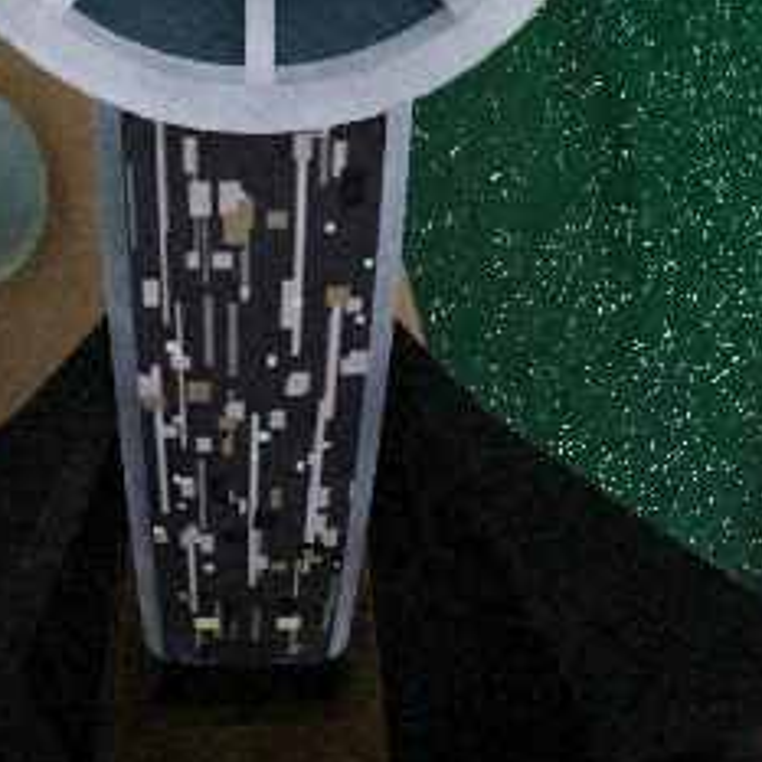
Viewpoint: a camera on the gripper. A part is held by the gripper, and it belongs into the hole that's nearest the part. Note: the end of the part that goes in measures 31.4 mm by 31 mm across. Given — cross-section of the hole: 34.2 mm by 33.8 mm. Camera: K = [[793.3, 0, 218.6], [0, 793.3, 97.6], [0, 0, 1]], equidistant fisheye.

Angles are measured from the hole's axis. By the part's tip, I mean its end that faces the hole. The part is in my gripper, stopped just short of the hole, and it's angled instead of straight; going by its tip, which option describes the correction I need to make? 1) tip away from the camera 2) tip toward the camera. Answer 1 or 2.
1
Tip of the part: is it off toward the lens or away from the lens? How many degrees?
Toward the lens, 3°
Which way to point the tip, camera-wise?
Away from the camera.
